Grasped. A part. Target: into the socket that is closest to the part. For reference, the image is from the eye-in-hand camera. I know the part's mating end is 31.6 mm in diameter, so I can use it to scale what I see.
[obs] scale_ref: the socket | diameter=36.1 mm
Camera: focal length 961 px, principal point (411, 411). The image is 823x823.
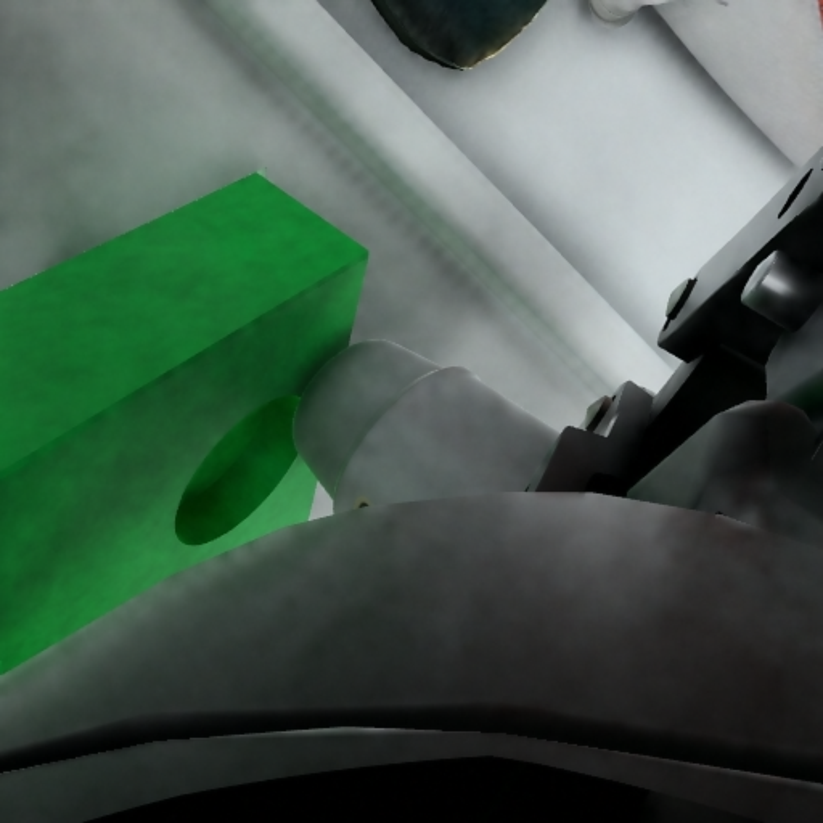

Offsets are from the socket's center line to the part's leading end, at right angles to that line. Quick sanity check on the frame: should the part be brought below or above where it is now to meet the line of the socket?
Below
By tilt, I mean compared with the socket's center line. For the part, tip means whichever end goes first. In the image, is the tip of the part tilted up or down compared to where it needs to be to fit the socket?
up
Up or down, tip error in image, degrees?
Up 2.5°
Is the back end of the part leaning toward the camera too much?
Yes
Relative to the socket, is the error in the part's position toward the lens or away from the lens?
Away from the lens
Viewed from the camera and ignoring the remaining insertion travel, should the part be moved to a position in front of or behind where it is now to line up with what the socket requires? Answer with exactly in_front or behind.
in_front
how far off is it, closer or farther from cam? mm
farther, 3 mm
